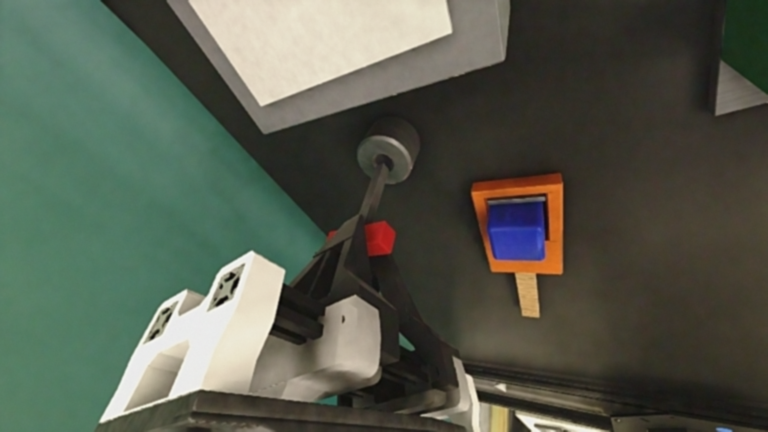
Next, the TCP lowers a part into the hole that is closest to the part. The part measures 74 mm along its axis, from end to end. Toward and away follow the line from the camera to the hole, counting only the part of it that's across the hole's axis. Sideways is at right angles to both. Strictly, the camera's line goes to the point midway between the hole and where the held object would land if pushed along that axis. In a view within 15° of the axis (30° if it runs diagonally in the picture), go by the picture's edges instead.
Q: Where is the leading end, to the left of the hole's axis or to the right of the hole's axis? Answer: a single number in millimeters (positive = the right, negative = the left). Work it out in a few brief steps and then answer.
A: Leading end at x=382, y=167, hole at x=382, y=162
Gap along the axis ≈ 4.6 mm
Pushed straight in, it lands at x=384, y=164
Its miss has a component of 2.0 px to the right
Scale that way ≈ 1.32 px/mm
Offset = 2.0 / 1.32 = 1.5 mm
Answer: +1.5
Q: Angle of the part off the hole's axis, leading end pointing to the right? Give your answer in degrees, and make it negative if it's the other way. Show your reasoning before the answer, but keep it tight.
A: Leading end at x=382, y=167
30 mm back along its center line: x=372, y=197
If it were straight, that would be at x=368, y=194
The difference has a component of 5.3 px to the right
At about 1.46 px/mm, that's 5.3 / 1.46 = 3.6 mm
Its tail end leans asin(3.6 / 30) = 7° that way, so its leading end points to the left
Answer: -7
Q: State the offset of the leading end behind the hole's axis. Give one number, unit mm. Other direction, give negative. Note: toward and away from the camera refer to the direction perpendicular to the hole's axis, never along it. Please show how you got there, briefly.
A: Leading end at x=382, y=167, hole at x=382, y=162
Gap along the axis ≈ 4.6 mm
Pushed straight in, it lands at x=384, y=164
Its miss has a component of 0.3 px away from the viewer
Scale that way ≈ 1.01 px/mm
Offset = 0.3 / 1.01 = 0.3 mm
Answer: +0.3
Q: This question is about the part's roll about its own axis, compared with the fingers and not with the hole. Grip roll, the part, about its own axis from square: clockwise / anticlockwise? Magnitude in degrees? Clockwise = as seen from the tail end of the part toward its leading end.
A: Unclear from this view: somewhere between 12 deg clockwise and 18 deg anticlockwise. A closer look or another angle would help.
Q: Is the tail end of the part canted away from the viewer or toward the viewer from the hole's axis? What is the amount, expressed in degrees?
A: away, 3 deg
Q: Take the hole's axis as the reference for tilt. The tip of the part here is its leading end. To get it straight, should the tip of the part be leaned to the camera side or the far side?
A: Lean it 3° to the far side.
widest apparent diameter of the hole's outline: 22 px
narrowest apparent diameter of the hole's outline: 16 px
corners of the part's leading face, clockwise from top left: x=375, y=165, x=384, y=162, x=389, y=170, x=381, y=172
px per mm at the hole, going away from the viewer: 1.0
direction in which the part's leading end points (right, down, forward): [0.22, -0.79, 0.57]
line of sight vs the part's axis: 46 deg
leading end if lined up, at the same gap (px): x=380, y=166
